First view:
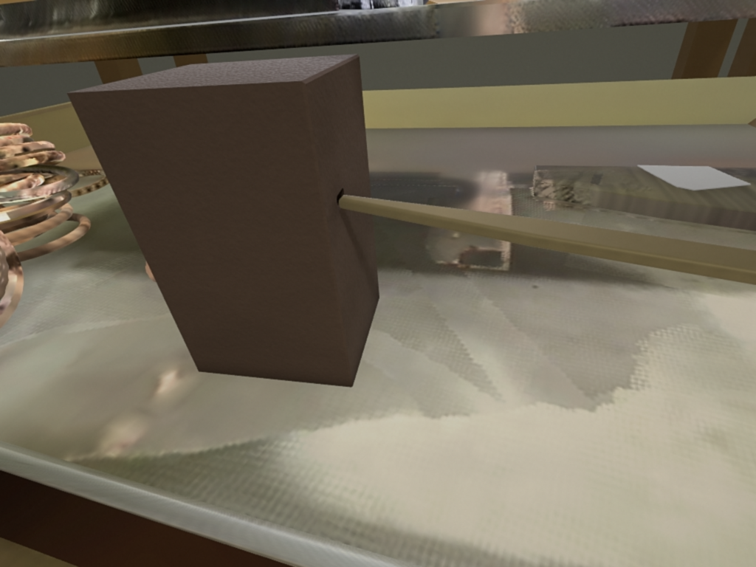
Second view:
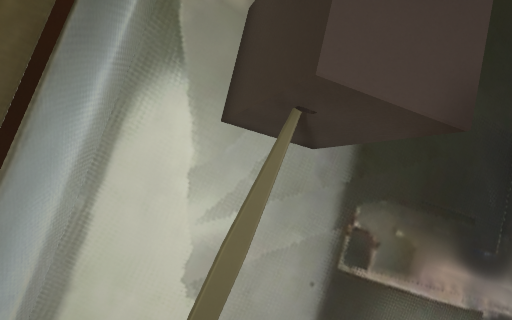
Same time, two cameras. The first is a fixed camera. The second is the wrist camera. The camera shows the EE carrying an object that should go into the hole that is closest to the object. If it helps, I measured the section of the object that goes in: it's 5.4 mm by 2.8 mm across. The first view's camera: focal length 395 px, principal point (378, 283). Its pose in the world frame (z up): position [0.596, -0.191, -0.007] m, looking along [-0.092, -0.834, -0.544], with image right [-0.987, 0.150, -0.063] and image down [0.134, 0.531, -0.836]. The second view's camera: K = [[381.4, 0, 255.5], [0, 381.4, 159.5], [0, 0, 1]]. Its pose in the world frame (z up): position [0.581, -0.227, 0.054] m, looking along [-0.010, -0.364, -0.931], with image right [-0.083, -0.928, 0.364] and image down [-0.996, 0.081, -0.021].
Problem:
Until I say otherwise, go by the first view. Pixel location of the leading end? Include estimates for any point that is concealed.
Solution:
(341, 201)

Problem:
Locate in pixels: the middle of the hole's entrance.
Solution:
(340, 199)

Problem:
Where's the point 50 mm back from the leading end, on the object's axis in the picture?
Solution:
(578, 239)

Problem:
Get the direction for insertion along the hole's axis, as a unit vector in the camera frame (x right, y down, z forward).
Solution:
[-0.98, -0.05, 0.19]

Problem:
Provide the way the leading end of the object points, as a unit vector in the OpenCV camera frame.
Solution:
[-0.93, -0.21, 0.30]

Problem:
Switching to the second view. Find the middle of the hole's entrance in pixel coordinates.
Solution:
(305, 110)

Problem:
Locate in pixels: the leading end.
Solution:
(297, 110)

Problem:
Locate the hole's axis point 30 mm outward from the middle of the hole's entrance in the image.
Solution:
(281, 214)

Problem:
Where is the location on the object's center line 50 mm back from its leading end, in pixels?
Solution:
(220, 278)

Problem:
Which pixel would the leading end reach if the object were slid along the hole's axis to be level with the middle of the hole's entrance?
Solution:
(298, 106)

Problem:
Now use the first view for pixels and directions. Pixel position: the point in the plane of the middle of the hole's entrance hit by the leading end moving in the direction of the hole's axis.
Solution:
(337, 201)

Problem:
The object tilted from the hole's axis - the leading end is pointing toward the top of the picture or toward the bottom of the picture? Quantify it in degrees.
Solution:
Up, 8°

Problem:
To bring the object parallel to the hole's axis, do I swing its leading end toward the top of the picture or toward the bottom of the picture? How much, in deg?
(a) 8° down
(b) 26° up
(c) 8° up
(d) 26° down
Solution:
a

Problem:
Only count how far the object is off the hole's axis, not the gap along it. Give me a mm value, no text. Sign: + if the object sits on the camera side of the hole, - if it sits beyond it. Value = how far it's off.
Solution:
2.8

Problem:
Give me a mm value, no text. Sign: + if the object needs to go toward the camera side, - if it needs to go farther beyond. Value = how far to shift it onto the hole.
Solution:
-2.8

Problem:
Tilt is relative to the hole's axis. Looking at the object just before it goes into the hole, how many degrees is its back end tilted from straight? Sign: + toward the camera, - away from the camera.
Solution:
+8°

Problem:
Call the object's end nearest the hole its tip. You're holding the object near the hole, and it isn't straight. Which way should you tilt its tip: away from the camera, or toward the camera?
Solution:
toward

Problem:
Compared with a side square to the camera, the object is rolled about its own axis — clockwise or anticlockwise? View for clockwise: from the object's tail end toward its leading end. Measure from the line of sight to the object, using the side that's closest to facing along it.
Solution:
Anticlockwise

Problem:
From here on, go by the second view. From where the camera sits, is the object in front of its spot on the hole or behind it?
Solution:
in front

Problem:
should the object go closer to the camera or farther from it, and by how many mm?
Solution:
farther from the camera, 1.7 mm

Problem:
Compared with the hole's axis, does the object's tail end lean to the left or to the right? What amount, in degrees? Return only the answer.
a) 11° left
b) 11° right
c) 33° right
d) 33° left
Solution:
a
